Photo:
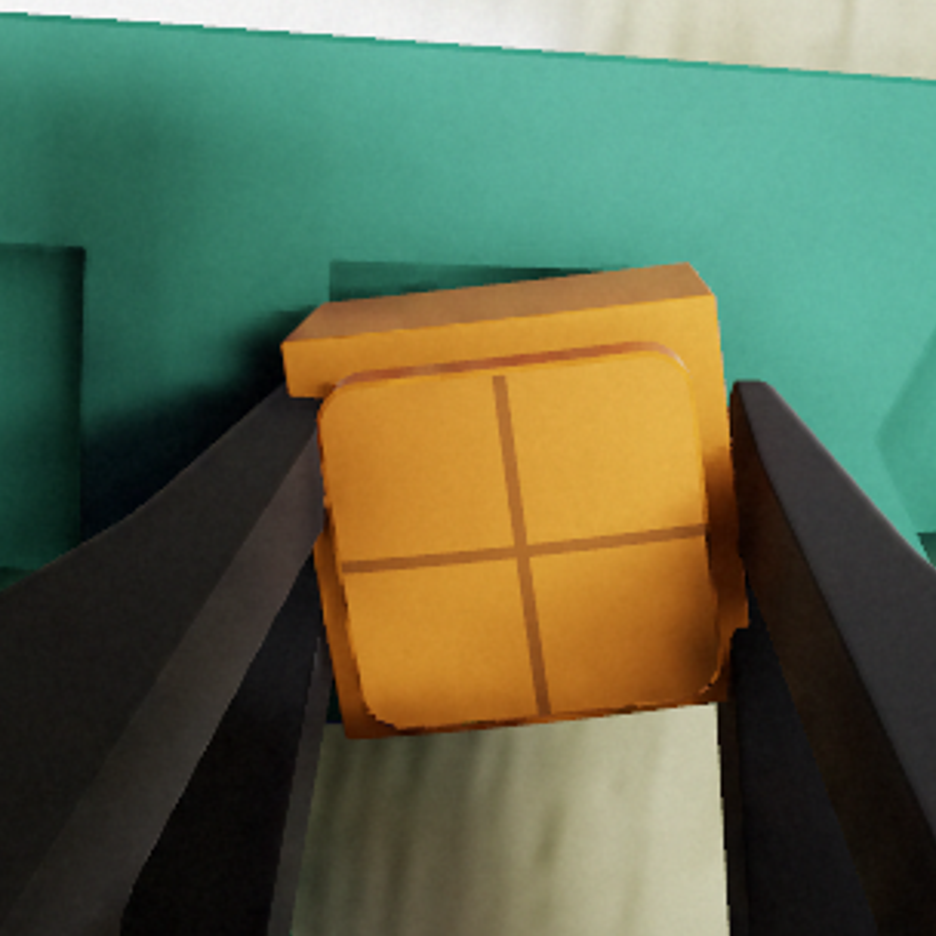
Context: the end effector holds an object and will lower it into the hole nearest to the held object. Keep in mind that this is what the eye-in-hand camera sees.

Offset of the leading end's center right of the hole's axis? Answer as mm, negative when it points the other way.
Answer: 0
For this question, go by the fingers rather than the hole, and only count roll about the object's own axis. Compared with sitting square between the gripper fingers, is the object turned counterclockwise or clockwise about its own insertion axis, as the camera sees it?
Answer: Counterclockwise
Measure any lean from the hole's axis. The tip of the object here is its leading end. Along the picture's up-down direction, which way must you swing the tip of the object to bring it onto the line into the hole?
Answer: Downward
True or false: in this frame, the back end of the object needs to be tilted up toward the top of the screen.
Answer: True
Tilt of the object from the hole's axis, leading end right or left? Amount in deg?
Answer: right, 16°
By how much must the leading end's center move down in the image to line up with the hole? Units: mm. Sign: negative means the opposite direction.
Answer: 0
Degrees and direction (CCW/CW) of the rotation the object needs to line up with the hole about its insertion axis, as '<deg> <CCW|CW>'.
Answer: 10 CW
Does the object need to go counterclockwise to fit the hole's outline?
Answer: No
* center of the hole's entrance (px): [502, 446]
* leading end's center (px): [527, 464]
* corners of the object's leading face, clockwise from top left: [320, 303], [689, 261], [727, 612], [373, 650]
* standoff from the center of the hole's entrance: 8 mm
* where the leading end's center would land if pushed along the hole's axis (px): [506, 447]
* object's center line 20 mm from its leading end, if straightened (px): [596, 518]
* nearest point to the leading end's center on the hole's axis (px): [523, 462]
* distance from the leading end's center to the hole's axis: 0 mm
